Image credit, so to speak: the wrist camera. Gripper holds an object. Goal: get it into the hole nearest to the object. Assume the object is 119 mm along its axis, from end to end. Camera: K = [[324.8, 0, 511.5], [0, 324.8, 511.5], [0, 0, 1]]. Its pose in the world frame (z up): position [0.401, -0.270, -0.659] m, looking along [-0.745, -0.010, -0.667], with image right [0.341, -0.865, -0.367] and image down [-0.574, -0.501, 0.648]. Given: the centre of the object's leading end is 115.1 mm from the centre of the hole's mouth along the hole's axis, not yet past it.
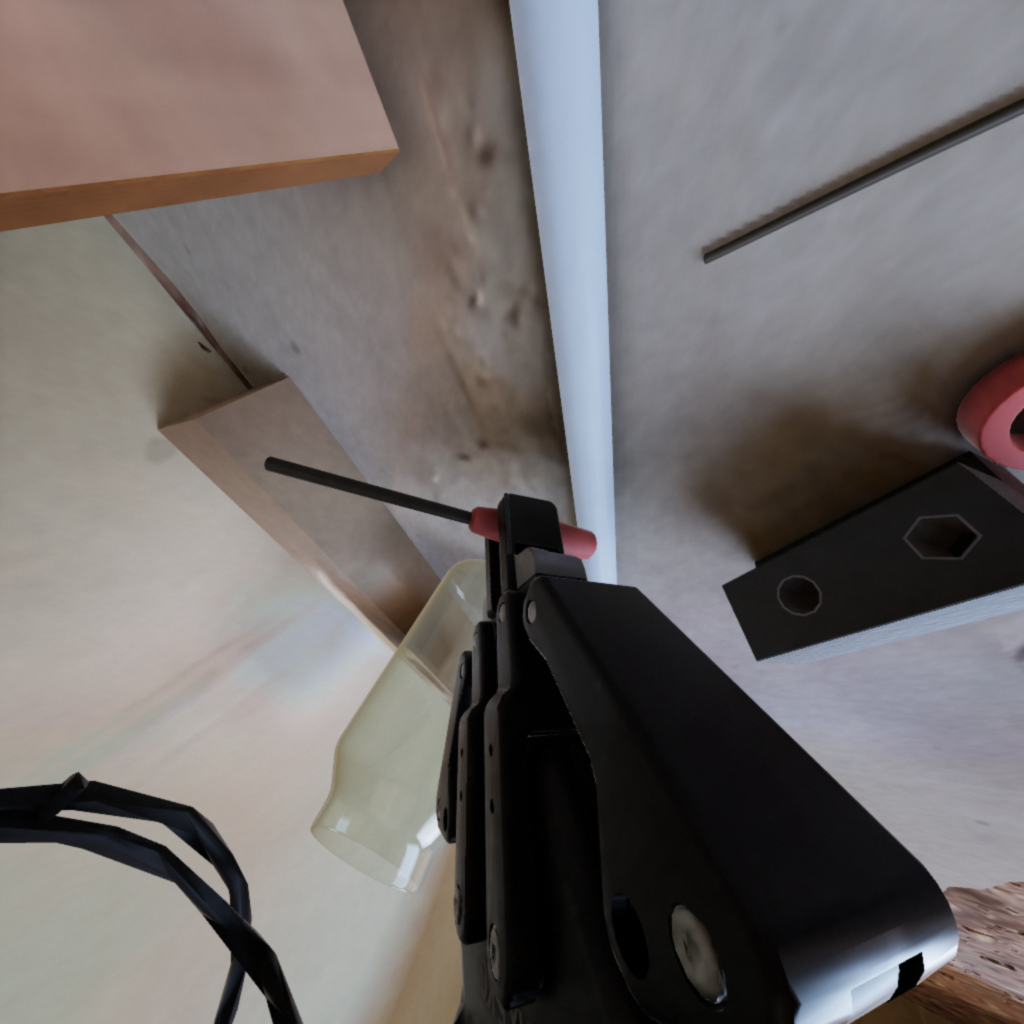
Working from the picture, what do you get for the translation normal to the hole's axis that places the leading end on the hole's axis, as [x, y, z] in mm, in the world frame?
[1.6, -2.9, 6.5]
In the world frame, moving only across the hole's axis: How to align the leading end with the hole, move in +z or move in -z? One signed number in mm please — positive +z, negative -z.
6.5
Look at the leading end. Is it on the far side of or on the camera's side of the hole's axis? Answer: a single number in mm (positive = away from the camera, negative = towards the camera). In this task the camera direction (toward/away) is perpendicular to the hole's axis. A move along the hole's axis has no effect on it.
5.4
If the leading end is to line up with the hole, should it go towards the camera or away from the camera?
Towards
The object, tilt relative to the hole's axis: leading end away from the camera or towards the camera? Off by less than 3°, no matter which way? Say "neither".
neither
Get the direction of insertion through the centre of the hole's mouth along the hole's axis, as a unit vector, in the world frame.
[0.00, -0.91, -0.41]
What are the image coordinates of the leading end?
[591, 546]
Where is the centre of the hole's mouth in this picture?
[798, 595]
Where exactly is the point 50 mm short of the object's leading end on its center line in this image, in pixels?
[474, 517]
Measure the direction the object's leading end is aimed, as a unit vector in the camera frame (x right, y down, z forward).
[0.93, 0.25, 0.26]
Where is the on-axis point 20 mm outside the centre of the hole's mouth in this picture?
[769, 590]
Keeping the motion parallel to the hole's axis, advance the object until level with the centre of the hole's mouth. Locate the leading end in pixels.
[787, 583]
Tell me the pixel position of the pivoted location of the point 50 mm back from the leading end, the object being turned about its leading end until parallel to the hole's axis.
[473, 524]
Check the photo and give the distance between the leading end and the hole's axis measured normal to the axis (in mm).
7.3 mm
